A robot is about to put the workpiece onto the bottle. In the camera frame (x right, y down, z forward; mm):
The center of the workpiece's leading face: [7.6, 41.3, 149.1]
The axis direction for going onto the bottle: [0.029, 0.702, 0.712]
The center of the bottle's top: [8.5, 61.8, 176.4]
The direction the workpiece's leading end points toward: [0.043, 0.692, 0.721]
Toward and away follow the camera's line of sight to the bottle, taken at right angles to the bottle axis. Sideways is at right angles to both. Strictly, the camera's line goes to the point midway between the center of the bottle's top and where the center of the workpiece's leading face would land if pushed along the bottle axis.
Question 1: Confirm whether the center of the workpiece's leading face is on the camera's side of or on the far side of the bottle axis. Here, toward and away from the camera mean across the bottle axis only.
camera's side

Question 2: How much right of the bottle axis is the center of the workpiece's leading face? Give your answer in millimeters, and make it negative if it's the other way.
0.4

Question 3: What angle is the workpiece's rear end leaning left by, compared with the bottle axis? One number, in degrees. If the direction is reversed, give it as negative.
0.8

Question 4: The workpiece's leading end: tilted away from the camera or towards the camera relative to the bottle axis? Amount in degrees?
away, 0.8°
